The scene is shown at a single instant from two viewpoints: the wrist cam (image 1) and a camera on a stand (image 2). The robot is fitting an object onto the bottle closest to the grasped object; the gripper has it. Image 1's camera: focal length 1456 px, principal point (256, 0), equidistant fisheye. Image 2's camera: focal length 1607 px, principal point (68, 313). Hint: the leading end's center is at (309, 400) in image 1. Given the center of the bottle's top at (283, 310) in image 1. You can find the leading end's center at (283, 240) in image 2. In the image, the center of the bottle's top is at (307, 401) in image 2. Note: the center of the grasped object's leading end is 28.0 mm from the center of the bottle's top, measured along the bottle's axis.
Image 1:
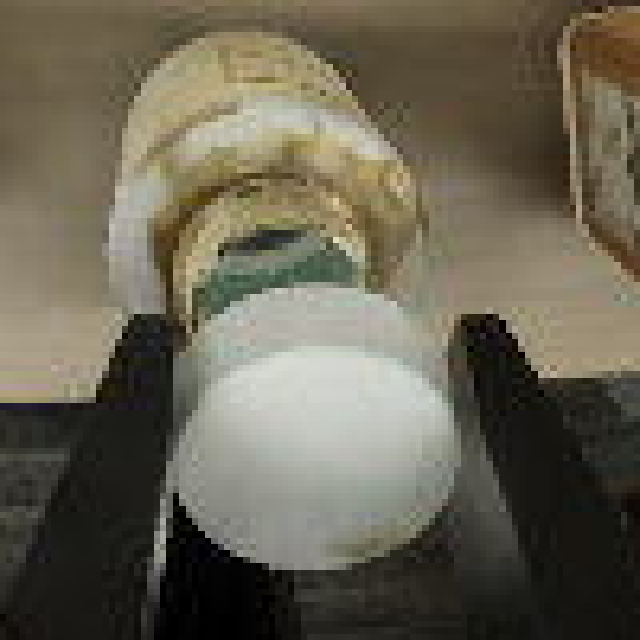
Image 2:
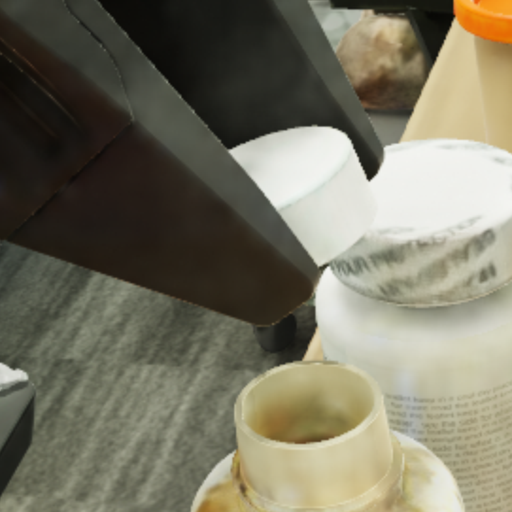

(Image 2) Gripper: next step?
Tilt the object's tail end 13 deg to the right and 6 deg nearer to the camera, pivoting on its leading end. Then push it straight on.
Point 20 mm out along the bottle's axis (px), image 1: (298, 371)
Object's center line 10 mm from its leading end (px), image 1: (316, 464)
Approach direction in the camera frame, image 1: [-0.06, -0.11, 0.99]
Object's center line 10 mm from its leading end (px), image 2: (257, 177)
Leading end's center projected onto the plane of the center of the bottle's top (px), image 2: (306, 403)
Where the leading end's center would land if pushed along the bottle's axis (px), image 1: (286, 310)

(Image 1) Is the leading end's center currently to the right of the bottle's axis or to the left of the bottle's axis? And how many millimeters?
Right, 0.3 mm
